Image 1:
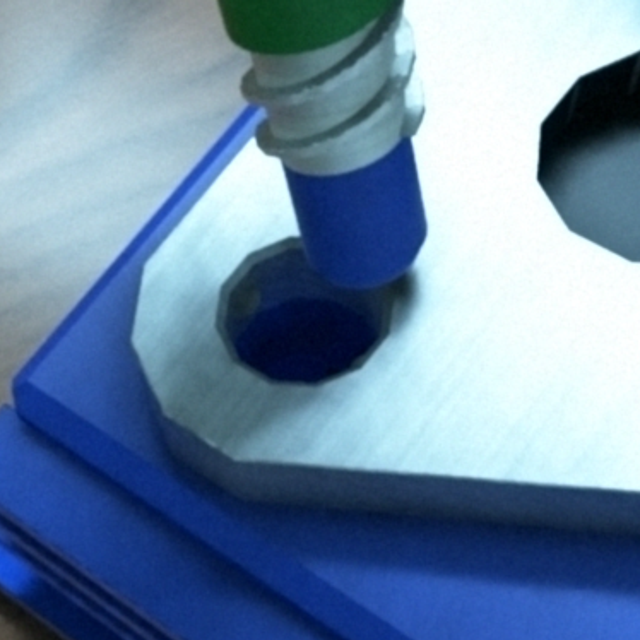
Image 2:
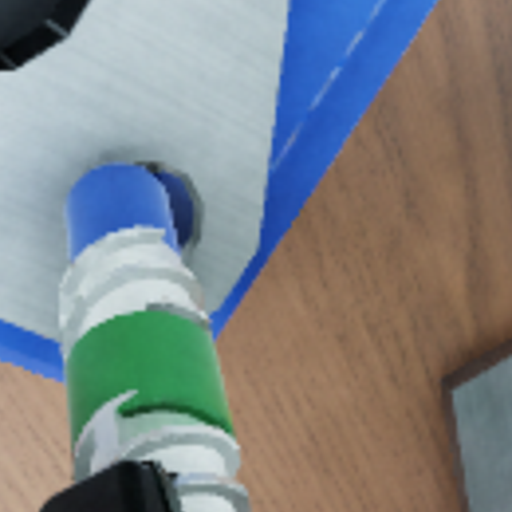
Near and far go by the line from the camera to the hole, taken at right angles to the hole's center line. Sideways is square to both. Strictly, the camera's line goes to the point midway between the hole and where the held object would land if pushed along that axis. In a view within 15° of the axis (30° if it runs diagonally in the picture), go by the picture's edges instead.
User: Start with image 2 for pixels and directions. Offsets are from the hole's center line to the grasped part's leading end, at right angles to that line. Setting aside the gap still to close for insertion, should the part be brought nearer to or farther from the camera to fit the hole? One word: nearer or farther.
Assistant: farther
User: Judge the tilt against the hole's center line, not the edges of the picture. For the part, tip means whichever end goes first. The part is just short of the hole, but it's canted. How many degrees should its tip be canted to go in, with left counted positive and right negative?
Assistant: +19.9°
